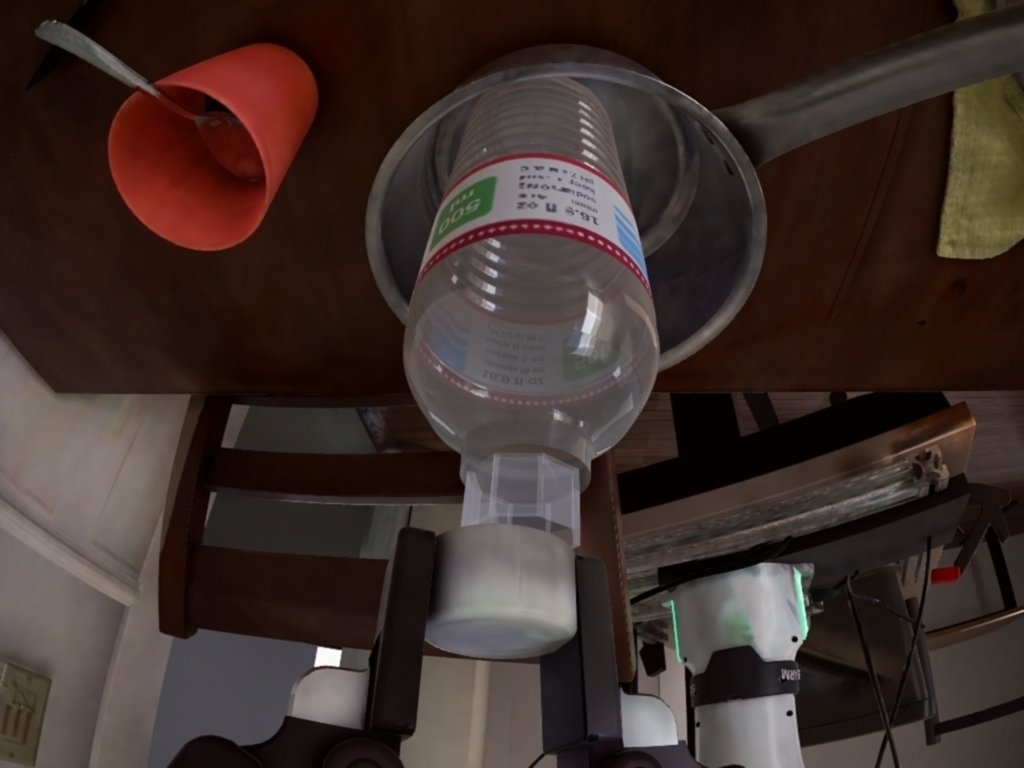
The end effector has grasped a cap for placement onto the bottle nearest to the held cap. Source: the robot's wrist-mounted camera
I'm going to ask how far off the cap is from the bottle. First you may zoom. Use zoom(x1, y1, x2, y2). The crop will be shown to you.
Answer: zoom(390, 490, 640, 740)
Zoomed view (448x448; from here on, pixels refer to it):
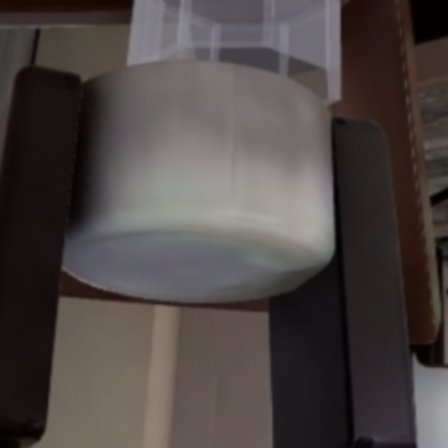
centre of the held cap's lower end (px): (195, 125)
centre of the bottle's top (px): (236, 85)
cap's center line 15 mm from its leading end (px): (191, 253)
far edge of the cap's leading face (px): (195, 178)
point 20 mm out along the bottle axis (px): (227, 260)
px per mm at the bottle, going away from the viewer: 3.4
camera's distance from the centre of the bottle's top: 10.6 cm
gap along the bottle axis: 4.6 mm
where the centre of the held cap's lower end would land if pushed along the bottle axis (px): (198, 87)
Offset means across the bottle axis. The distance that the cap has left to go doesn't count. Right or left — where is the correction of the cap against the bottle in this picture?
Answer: Right
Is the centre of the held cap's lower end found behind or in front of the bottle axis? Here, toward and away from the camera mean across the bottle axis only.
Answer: behind
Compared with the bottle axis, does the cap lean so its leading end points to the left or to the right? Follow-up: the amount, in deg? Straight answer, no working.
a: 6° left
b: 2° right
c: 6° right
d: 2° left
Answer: d
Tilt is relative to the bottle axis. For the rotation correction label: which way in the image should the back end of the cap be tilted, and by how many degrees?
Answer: Left, 2°
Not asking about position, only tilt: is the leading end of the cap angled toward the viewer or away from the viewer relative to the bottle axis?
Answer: away
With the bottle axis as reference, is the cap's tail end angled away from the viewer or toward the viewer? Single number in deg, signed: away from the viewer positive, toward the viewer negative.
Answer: -6
